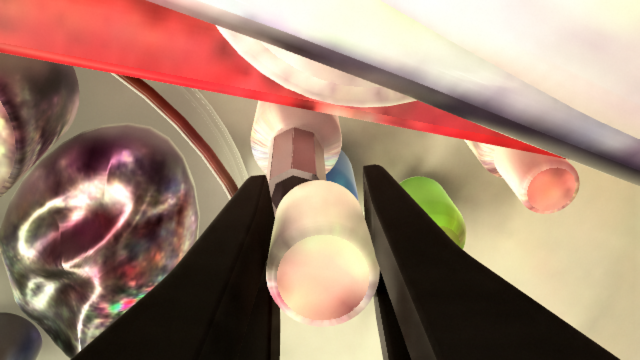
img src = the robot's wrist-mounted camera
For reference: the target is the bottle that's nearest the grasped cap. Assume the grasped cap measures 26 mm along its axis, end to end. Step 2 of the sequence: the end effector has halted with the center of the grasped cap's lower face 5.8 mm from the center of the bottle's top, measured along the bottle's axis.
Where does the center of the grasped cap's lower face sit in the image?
(319, 220)
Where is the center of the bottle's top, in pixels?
(295, 197)
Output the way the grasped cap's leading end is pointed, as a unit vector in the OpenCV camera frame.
[-0.02, -0.25, 0.97]
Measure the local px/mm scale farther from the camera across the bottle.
4.5
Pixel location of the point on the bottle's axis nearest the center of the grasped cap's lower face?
(295, 211)
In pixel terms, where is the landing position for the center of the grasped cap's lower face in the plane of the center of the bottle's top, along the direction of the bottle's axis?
(318, 206)
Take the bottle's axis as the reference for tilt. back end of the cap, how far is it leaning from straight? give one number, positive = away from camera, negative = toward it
-11.4°
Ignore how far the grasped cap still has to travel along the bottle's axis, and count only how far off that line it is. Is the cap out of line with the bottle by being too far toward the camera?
No
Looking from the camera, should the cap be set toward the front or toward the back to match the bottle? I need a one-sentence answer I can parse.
It should be set toward the front.
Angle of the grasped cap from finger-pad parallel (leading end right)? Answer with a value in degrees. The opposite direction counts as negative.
-1.4
